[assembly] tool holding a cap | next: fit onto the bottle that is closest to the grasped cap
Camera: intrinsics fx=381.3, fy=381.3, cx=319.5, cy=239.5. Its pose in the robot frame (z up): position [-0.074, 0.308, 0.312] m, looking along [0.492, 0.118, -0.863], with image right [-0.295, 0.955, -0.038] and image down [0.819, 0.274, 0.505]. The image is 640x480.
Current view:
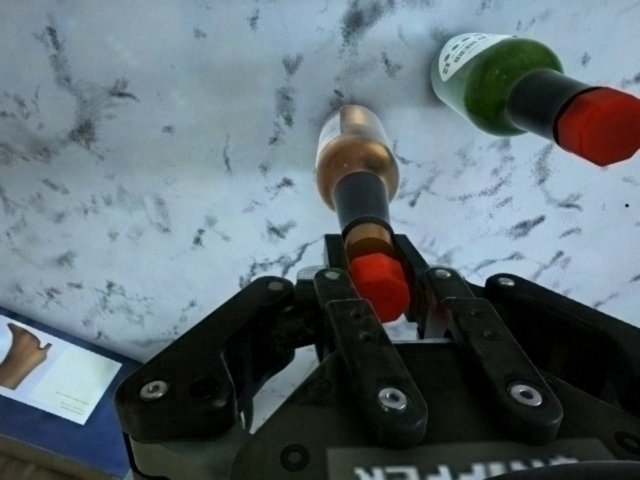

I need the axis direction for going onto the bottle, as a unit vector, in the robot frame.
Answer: [0.00, 0.00, -1.00]
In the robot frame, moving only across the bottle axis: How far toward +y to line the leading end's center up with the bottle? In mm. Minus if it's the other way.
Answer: -0.8
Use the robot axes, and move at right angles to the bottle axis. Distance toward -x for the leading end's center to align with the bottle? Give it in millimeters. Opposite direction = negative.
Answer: 2.2
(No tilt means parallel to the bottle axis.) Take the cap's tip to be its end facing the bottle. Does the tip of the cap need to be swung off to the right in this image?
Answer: Yes.
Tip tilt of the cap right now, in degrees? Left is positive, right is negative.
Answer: +6°
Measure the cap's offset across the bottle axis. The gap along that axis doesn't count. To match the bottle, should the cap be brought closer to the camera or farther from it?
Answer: Closer
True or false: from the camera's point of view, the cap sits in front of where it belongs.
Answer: False
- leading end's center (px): [372, 278]
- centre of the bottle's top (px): [370, 258]
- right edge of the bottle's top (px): [395, 255]
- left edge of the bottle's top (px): [346, 261]
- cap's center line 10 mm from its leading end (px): [377, 295]
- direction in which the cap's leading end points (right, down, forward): [-0.07, -0.54, 0.84]
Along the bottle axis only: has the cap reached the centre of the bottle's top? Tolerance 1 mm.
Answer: no
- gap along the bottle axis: 10.9 mm
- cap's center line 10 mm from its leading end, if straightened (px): [374, 294]
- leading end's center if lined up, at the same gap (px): [372, 273]
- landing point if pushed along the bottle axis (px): [370, 262]
